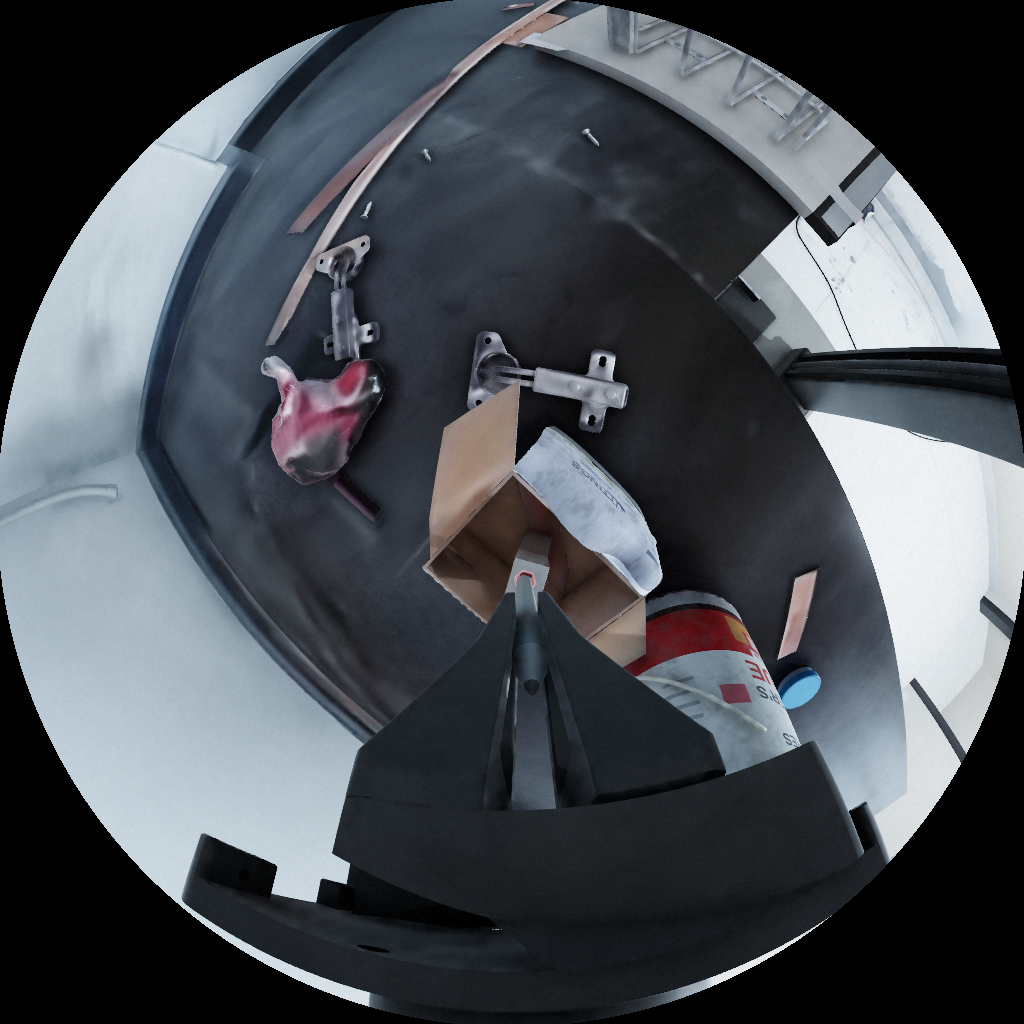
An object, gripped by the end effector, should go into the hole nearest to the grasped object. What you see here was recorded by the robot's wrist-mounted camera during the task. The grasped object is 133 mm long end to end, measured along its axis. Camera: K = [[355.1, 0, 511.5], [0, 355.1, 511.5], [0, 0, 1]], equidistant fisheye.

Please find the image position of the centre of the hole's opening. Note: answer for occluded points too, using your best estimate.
(525, 581)
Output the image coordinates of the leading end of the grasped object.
(524, 582)
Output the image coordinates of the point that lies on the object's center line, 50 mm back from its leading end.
(525, 601)
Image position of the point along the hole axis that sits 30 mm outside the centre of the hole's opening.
(523, 592)
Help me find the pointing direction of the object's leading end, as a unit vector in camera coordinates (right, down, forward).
[0.02, 0.04, 1.00]
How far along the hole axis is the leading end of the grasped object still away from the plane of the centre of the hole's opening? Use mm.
Hard to tell from nearly end-on: roughly 8 to 30 mm. A look from the side would settle it.
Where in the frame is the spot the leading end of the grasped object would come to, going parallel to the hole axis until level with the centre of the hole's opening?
(525, 577)
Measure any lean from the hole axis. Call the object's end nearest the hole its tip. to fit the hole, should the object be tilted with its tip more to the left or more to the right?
right
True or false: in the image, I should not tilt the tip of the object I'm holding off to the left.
True
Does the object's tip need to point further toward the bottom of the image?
No
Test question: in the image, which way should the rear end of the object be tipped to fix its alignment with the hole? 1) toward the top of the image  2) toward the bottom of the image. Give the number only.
2
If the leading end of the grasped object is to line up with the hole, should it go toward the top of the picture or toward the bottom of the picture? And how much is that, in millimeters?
down, 2 mm
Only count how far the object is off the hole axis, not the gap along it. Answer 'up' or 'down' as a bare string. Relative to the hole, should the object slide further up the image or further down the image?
down
